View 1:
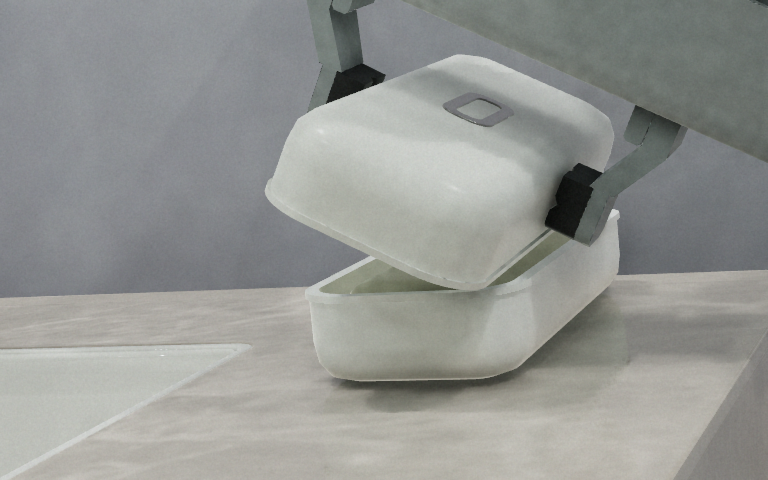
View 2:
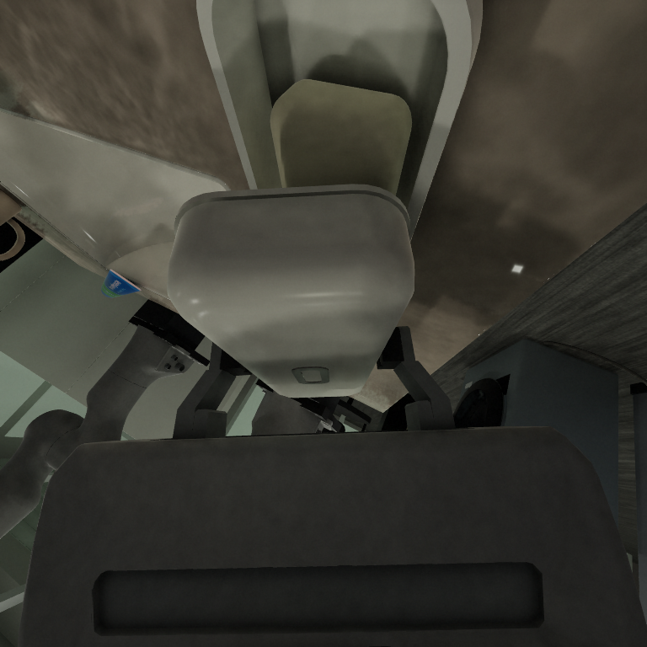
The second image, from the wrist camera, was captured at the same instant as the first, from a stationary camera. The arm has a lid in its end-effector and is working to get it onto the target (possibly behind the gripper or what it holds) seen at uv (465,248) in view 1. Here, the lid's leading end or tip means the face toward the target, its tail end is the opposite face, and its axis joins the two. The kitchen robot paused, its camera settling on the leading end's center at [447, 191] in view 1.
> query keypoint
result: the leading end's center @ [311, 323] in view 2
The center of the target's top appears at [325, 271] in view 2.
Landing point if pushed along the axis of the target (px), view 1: [453, 258]
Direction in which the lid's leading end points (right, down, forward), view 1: [-0.33, 0.88, 0.33]
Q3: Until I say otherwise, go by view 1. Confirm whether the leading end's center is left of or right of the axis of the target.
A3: Left
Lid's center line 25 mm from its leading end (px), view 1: [476, 115]
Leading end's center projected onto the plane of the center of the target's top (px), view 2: [328, 292]
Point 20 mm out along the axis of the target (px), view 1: [459, 185]
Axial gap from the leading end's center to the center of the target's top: 20 mm
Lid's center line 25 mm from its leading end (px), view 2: [312, 371]
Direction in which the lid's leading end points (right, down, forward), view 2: [-0.03, -0.91, 0.40]
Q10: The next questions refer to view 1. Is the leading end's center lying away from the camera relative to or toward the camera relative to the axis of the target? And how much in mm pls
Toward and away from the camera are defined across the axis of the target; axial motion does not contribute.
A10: Toward, 17 mm
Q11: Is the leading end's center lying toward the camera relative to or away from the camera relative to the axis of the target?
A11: Toward
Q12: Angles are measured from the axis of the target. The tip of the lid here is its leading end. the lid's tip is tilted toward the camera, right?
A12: no
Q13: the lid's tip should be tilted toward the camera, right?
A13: yes
